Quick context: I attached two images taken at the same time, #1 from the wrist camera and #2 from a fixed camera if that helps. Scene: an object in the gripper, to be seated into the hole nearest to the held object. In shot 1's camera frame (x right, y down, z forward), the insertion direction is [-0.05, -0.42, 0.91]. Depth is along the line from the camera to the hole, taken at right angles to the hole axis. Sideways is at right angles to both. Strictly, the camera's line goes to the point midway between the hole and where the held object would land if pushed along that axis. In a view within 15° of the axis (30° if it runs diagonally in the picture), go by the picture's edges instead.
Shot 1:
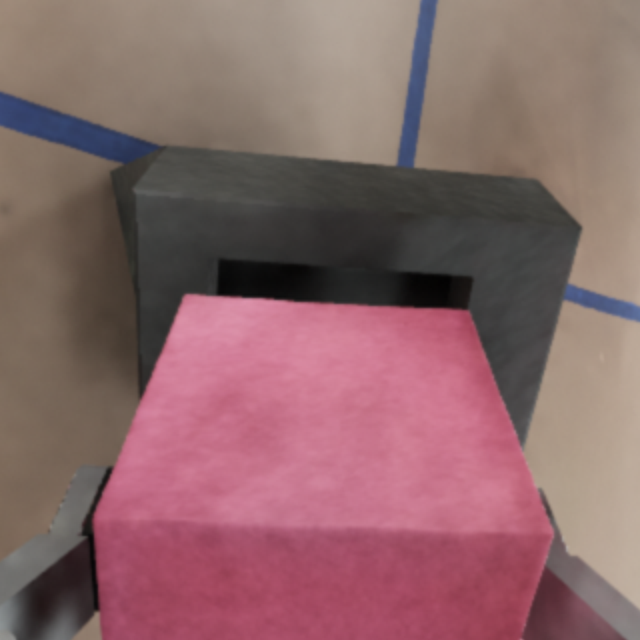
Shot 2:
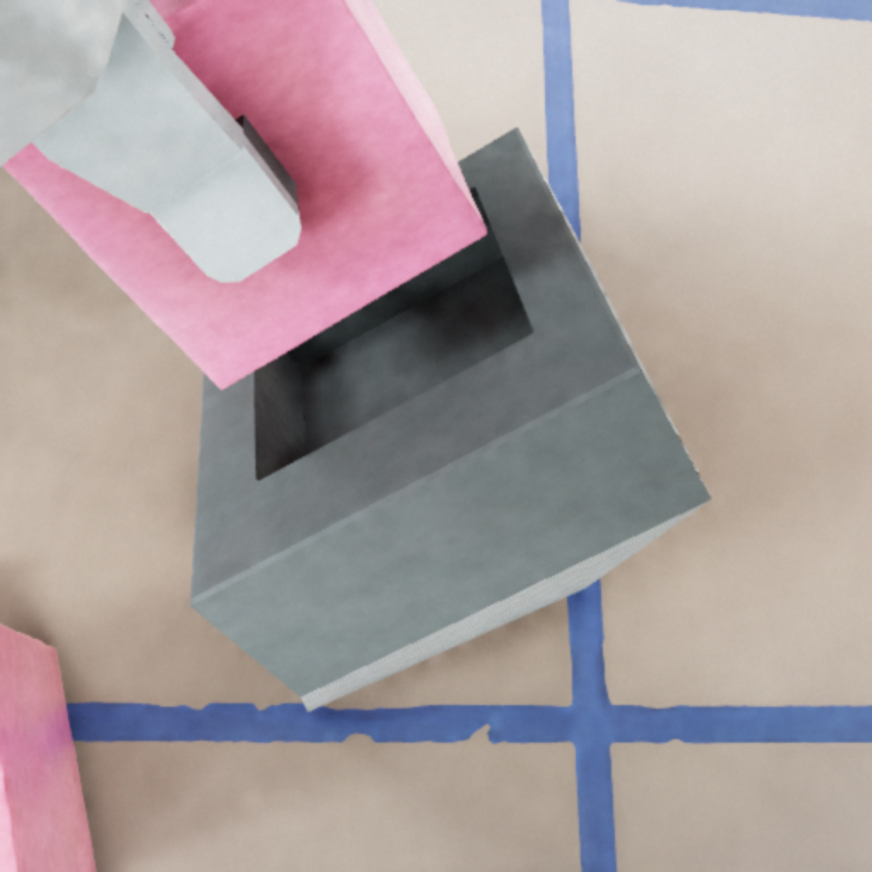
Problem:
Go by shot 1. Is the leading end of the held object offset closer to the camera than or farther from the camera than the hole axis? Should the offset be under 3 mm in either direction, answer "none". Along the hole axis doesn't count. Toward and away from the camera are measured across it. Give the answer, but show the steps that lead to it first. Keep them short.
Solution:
Shot 1: leading end at (316, 415), hole at (328, 379)
Shot 2: leading end at (338, 240), hole at (374, 322)
Let g be the gap along the axis, d the offset away from shot 1's camera, and s the offset to the right in shot 1
s ≈ -2.9 mm
In shot 1 it looks 7.8 mm out along the axis: 0.57 g + 0.82 d + 0.01 s = 7.8
In shot 2 it looks 17.7 mm out along the axis: 0.86 g + 0.09 d - 0.5 s = 17.7
Solving: g = 19.3 mm, d = -3.9 mm
=> Closer

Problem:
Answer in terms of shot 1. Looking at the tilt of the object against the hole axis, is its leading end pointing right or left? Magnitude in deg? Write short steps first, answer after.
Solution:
Leading end at (316, 415)
50 mm back along its center line: (315, 625)
If it were straight, that would be at (312, 621)
The difference has a component of 2.8 px right
At about 6.54 px/mm, that's 2.8 / 6.54 = 0.4 mm
Its tail end leans asin(0.4 / 50) = 0° that way
=> 0 deg

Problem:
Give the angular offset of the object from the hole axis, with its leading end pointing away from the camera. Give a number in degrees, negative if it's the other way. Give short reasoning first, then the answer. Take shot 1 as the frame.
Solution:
If it were straight, the object would be seen about 38° from end-on
It's seen about 39° from end-on
Its tail end leans 39 - 38 = 1° farther from the camera, so its leading end points closer to the camera
=> -1
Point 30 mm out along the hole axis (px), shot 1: (329, 463)
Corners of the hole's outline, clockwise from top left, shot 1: (203, 255), (473, 276), (432, 482), (200, 471)
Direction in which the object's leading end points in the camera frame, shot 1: [-0.06, -0.43, 0.90]
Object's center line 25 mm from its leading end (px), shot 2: (265, 144)
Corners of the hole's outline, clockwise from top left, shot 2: (253, 314), (475, 183), (533, 332), (254, 484)
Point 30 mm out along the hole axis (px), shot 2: (294, 216)
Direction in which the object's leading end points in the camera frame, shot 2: [0.50, 0.61, 0.61]
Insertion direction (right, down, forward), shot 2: [0.49, 0.63, 0.61]
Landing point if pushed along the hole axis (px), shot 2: (386, 306)
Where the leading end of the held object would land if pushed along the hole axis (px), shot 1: (317, 366)
